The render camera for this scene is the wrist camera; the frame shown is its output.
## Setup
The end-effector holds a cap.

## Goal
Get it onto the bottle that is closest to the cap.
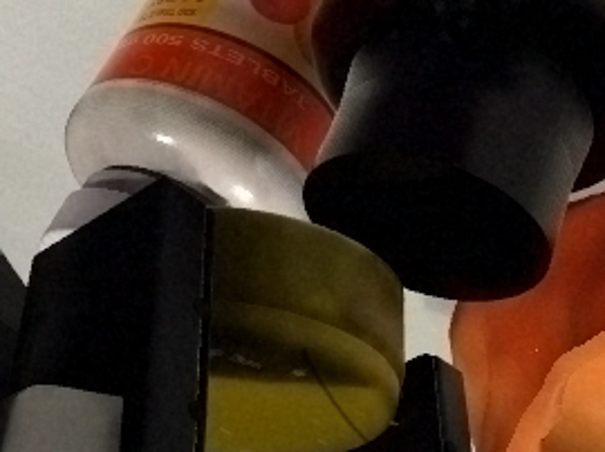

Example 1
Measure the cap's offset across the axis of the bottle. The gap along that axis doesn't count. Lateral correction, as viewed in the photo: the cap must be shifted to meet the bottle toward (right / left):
Right

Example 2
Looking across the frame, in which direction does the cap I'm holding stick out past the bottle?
To the left.

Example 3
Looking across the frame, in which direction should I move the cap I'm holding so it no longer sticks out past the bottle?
To the right.

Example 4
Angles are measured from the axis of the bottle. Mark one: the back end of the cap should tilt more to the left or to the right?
left

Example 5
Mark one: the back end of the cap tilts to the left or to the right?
right

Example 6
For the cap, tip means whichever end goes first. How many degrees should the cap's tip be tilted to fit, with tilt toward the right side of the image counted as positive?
16°

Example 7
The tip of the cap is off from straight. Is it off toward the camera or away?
away

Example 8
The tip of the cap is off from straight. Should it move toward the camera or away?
toward

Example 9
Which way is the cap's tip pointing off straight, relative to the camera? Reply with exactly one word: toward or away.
away
